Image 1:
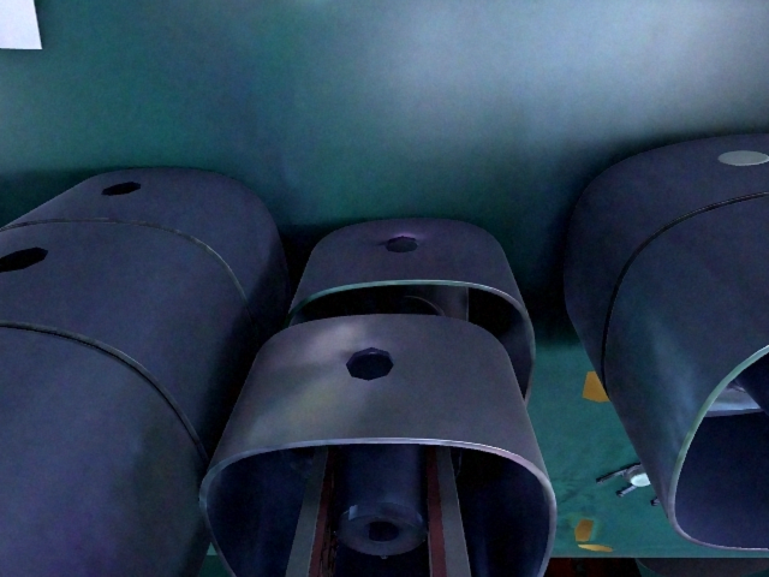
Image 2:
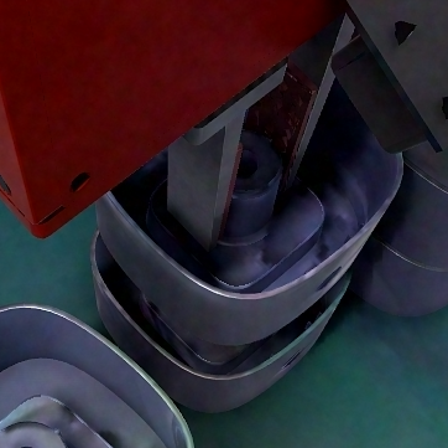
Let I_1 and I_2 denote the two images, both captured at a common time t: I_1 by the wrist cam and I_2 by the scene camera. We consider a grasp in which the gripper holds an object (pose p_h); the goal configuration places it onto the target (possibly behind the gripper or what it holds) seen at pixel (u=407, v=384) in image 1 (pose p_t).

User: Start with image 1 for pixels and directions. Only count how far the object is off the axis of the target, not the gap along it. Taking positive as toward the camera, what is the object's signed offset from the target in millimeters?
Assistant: -5.3 mm
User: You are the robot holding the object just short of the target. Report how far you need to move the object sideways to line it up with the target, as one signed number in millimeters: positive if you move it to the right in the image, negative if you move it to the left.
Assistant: +7.1 mm
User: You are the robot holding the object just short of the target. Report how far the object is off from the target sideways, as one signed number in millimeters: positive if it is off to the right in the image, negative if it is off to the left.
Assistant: -7.1 mm
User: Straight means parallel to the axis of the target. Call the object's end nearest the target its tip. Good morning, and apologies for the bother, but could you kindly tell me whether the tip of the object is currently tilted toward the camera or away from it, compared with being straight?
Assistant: Away
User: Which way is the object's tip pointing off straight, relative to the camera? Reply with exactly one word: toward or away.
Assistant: away
